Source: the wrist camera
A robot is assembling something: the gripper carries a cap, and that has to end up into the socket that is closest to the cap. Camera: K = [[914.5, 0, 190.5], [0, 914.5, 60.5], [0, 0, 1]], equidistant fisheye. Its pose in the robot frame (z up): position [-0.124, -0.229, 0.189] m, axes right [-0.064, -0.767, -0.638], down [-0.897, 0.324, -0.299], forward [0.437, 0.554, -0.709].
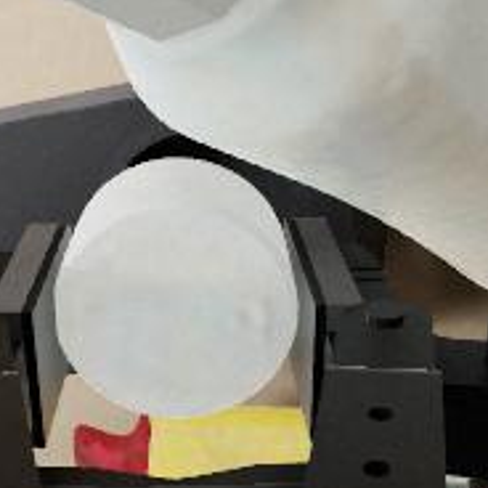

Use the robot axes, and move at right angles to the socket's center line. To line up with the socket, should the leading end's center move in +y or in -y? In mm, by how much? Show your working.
Move right ≈ 2.0 mm, along [-0.37, -0.66, -0.65]
Move away from the camera ≈ 1.7 mm, along [-0.74, 0.64, -0.23]
y: 2.0 × -0.66 + 1.7 × 0.64 = -0.2 mm
So: -y, 0.2 mm
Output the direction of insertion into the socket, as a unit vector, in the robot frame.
[0.57, 0.40, -0.72]
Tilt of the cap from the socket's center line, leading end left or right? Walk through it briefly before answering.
Leading end at (179, 257)
20 mm back along its center line: (175, 305)
If it were straight, that would be at (162, 305)
The difference has a component of 12.8 px right
At about 6.45 px/mm, that's 12.8 / 6.45 = 2.0 mm
Its tail end leans asin(2.0 / 20) = 6° that way, so its leading end points left
So: Left
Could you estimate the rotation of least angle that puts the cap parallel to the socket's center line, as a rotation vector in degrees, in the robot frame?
[-5, 3, -2]
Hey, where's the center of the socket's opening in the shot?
(201, 226)
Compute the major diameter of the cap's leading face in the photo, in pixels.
212 px
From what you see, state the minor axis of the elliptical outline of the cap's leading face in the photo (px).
195 px
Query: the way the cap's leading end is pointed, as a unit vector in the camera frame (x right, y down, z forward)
[0.02, -0.17, 0.99]
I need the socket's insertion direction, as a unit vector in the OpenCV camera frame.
[0.12, -0.16, 0.98]
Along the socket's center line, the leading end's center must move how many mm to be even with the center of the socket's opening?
22.9 mm
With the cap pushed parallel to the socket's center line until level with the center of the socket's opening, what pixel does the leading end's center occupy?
(194, 215)
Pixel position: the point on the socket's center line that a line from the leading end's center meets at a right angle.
(187, 269)
